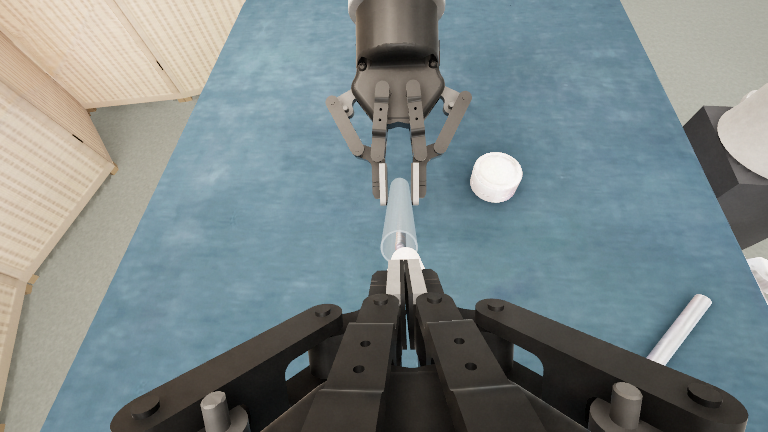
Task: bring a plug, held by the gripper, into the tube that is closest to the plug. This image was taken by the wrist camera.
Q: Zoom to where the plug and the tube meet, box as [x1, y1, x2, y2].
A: [360, 200, 460, 300]
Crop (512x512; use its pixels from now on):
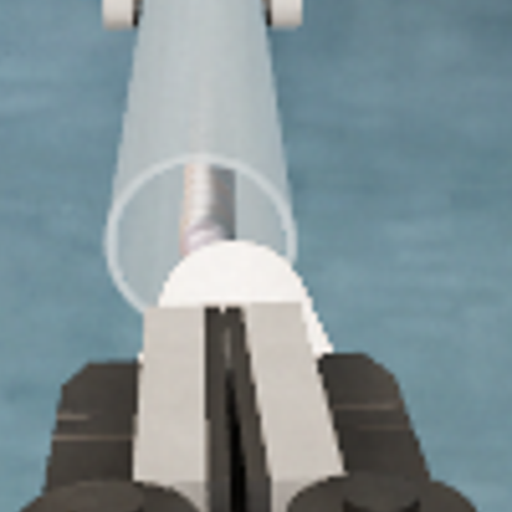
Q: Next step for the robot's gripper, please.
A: Move the plug 3 mm to the left and 3 mm nearer to the camera. Then guide it straight in.
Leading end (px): [233, 306]
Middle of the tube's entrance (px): [200, 246]
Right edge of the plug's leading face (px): [307, 305]
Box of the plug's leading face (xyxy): [160, 239, 306, 373]
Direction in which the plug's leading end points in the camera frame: [0.04, -0.28, 0.96]
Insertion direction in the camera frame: [0.04, -0.25, 0.97]
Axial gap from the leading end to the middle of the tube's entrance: 11 mm
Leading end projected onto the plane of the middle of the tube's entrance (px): [231, 270]
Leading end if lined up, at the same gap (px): [200, 281]
